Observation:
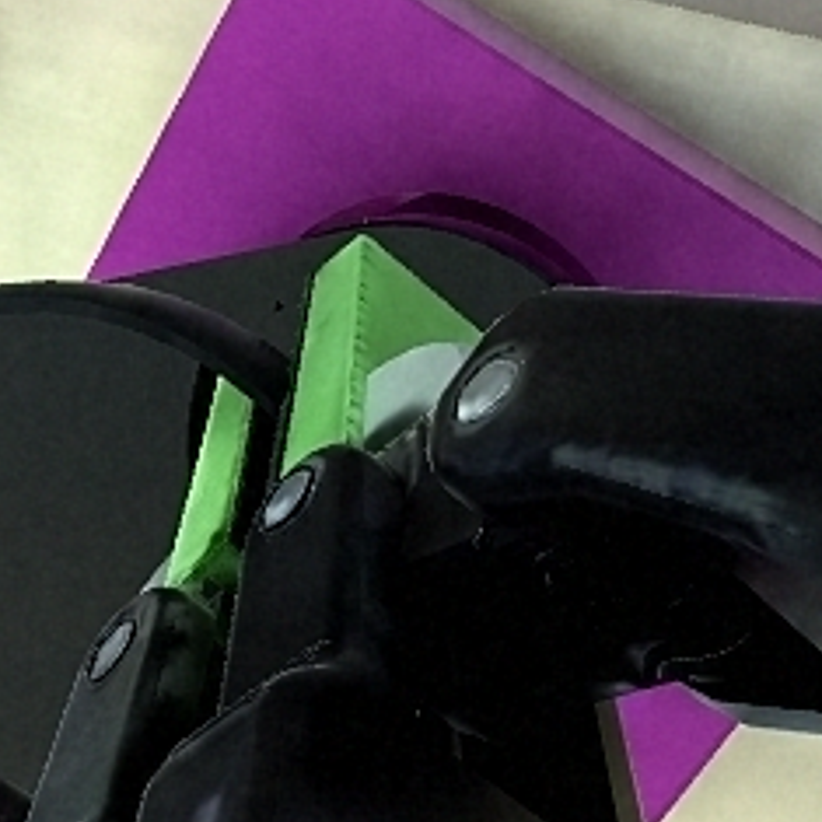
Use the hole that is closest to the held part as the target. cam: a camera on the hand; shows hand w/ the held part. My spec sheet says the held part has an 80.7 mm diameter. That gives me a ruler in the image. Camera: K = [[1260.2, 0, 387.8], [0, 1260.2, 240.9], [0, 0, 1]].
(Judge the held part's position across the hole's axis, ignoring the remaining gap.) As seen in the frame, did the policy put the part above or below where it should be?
Below
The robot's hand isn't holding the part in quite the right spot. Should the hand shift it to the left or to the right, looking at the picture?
It should shift it to the left.
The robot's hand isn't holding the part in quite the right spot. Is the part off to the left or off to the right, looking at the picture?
It's off to the right.
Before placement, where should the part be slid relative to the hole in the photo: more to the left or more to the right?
It should be slid more to the left.
